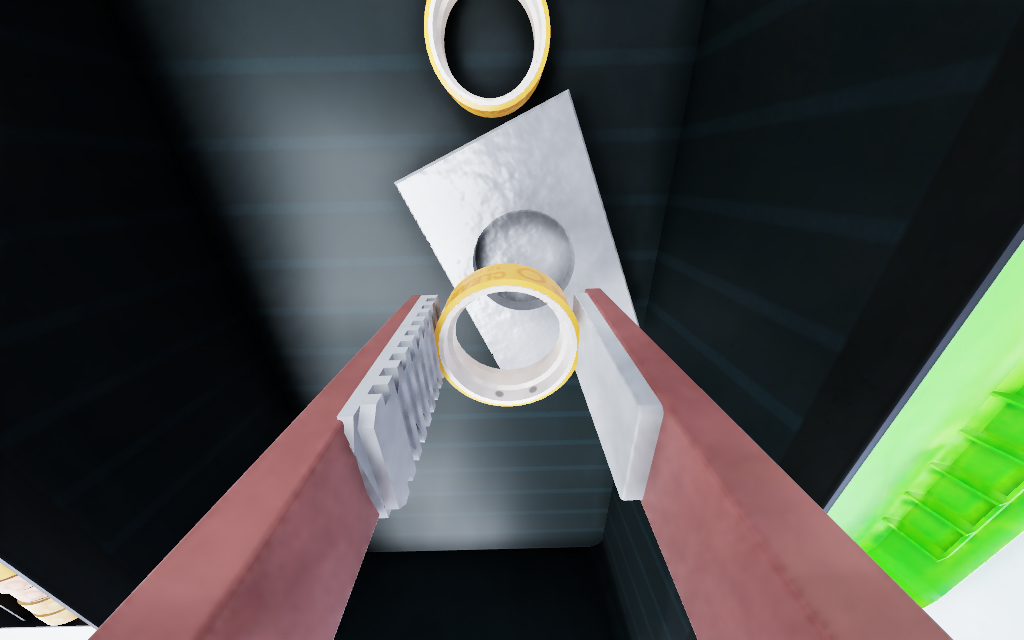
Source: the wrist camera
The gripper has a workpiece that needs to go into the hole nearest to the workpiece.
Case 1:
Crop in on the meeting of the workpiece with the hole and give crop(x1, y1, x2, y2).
crop(390, 160, 630, 400)
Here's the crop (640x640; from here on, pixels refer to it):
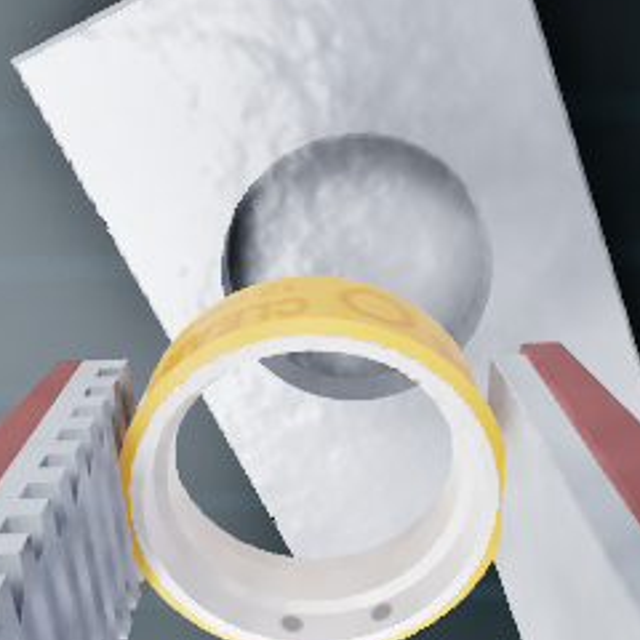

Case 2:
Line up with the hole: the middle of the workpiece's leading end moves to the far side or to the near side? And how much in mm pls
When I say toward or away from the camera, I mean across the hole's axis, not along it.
near side, 8 mm

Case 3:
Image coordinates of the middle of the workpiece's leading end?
(313, 438)

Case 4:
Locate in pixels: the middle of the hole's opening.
(356, 277)

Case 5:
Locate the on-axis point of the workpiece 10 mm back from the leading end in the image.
(314, 489)

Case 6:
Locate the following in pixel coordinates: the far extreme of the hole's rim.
(364, 400)

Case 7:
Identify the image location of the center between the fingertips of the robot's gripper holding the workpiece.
(313, 447)

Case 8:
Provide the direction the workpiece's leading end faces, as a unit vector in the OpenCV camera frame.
[-0.02, -0.44, 0.90]

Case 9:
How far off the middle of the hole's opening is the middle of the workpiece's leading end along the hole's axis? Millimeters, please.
31 mm

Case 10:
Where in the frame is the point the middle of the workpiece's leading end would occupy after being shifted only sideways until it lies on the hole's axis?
(371, 363)

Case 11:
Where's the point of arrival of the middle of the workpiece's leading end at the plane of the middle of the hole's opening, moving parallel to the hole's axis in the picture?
(314, 336)
